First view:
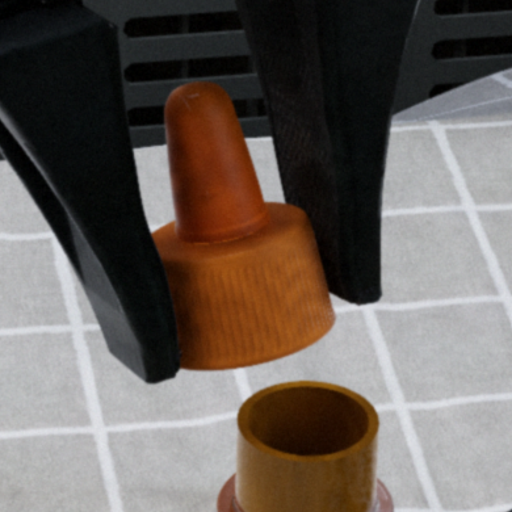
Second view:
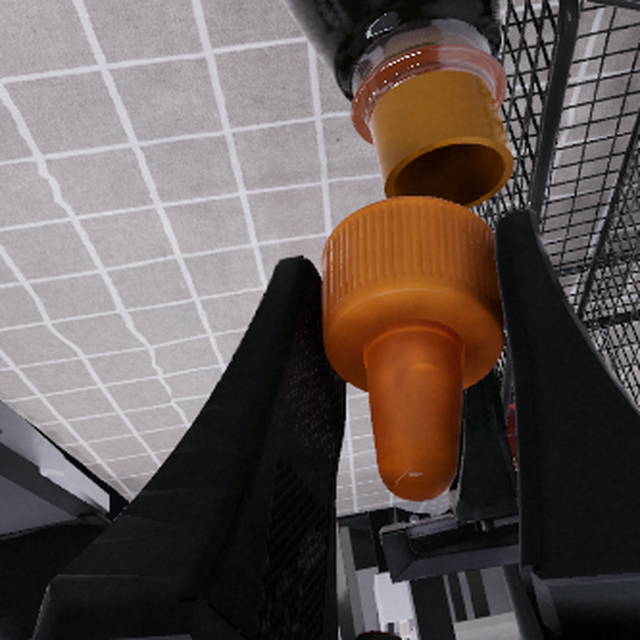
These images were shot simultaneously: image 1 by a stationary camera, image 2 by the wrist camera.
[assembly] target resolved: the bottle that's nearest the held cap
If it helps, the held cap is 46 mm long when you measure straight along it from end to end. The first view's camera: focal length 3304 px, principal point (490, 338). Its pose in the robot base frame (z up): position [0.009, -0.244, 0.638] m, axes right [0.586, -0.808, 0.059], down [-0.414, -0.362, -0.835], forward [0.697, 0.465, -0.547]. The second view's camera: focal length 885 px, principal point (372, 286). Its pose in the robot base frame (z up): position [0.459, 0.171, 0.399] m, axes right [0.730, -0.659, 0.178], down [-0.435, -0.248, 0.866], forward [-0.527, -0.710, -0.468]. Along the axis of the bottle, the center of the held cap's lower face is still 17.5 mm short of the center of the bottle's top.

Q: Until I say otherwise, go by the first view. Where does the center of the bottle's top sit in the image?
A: (308, 420)
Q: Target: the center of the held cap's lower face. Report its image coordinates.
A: (246, 336)
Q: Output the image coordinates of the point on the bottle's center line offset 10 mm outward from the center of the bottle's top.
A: (310, 373)
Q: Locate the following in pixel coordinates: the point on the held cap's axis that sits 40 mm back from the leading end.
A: (201, 117)
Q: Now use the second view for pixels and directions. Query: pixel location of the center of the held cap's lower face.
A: (411, 262)
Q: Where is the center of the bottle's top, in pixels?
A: (449, 179)
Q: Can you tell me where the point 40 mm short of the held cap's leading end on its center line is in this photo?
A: (418, 455)
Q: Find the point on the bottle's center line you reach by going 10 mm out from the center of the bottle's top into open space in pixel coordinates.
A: (461, 222)
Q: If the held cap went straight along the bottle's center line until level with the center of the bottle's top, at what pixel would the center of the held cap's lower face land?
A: (392, 182)
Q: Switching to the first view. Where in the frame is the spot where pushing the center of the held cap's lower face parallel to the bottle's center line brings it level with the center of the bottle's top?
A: (244, 419)
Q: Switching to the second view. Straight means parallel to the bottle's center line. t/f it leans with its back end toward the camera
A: true
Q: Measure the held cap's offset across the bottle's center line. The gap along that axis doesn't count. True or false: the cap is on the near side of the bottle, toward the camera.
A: True
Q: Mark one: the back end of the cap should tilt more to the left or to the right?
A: right
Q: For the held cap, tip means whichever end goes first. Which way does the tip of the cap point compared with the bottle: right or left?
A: Right
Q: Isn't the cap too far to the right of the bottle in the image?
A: No
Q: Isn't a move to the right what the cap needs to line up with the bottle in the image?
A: Yes
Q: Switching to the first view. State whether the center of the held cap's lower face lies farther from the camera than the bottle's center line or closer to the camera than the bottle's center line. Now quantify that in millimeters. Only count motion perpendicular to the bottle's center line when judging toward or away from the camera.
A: 0 mm
